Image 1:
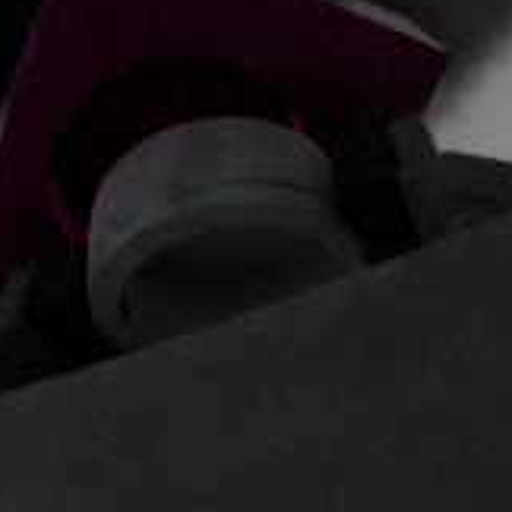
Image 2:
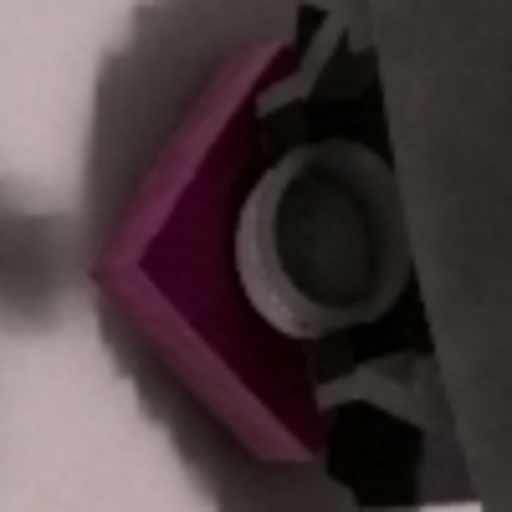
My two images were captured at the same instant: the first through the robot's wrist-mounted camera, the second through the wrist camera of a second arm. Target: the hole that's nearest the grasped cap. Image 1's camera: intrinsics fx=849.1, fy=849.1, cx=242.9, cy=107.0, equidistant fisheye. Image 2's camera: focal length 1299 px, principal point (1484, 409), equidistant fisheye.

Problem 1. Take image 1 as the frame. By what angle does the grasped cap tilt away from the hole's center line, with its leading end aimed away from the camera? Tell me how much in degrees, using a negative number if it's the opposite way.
-18
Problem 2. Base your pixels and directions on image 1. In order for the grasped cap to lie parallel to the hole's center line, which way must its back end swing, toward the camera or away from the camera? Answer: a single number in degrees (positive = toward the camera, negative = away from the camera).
18
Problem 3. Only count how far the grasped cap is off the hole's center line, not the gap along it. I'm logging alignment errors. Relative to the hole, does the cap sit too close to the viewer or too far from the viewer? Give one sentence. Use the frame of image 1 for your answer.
It sits too far from the viewer.
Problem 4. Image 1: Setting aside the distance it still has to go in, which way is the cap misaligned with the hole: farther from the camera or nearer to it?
Farther
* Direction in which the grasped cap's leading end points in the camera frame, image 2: [-0.95, 0.13, 0.29]
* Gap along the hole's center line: 7.6 mm
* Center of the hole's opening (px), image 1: (182, 181)
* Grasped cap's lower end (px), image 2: (307, 251)
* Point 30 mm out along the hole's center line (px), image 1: (210, 282)
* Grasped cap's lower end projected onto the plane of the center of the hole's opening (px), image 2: (287, 255)
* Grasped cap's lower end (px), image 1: (216, 201)
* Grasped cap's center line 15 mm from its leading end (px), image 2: (331, 236)
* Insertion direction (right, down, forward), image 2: [-1.00, 0.03, -0.03]
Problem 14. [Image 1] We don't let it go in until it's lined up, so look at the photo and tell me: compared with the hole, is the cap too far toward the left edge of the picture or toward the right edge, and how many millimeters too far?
Toward the right edge, 4.2 mm
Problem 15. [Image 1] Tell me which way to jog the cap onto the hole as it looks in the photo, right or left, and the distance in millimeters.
Left, 4.2 millimeters
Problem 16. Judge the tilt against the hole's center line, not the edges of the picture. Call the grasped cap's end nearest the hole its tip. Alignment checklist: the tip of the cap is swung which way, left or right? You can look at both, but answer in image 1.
right
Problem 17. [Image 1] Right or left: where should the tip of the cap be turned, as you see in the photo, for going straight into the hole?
left
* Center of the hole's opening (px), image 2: (291, 236)
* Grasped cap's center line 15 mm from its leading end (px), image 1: (229, 278)
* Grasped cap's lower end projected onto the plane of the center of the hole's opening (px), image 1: (208, 180)
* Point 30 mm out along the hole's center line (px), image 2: (374, 222)
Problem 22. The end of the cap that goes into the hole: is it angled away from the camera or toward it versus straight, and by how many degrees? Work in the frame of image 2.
Away from the camera, 17°
